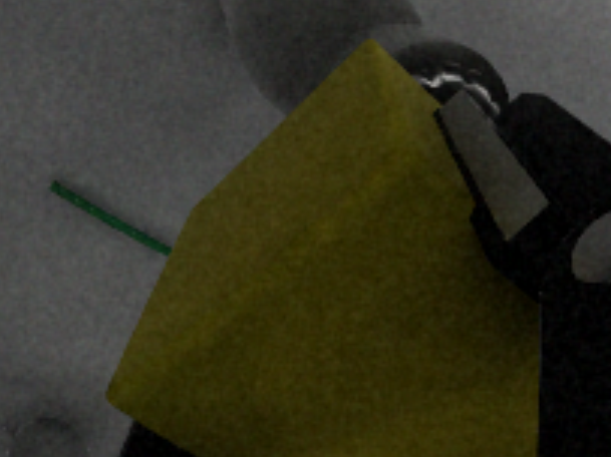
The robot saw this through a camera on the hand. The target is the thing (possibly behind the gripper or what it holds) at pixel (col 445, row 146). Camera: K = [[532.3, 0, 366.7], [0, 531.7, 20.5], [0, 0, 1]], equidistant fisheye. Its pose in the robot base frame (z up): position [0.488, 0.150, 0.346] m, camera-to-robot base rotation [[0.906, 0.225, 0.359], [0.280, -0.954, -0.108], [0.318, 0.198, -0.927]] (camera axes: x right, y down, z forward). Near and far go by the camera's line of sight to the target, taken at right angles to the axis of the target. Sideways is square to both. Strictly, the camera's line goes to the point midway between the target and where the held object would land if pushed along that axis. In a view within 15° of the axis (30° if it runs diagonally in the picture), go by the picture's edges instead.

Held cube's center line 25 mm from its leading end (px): (377, 291)
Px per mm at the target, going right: 4.6
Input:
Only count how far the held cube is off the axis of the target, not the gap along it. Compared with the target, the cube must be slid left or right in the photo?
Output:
Right
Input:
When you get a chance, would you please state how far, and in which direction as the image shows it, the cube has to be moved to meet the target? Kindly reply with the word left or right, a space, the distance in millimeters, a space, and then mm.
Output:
right 20.7 mm
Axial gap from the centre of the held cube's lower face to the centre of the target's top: 10.1 mm
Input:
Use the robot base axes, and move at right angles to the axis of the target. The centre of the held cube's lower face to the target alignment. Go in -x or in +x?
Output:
+x
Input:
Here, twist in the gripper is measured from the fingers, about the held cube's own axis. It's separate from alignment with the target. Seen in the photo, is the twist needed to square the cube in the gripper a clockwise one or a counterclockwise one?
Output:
It's a clockwise twist.
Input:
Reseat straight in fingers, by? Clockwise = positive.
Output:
+2°
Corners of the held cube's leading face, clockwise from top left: (189, 210), (369, 33), (540, 201), (366, 342)
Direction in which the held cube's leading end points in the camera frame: [-0.06, -0.16, 0.99]
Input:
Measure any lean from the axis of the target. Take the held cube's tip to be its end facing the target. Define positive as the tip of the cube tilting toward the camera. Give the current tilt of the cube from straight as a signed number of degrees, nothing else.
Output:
-11
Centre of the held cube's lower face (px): (367, 212)
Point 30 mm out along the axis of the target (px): (522, 215)
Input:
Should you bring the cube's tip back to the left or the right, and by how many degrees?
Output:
The left, 10°
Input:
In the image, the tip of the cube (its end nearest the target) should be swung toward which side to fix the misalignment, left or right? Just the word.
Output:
left
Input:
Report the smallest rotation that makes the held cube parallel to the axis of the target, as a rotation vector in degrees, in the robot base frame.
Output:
[-2, 15, 0]
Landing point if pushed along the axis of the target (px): (352, 187)
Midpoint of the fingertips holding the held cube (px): (352, 252)
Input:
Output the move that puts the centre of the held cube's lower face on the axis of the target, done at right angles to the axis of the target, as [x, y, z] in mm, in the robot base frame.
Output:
[18.4, 12.1, 0.0]
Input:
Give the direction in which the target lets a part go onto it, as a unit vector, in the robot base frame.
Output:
[0.00, 0.00, -1.00]
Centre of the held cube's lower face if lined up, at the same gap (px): (467, 166)
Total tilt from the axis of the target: 15°
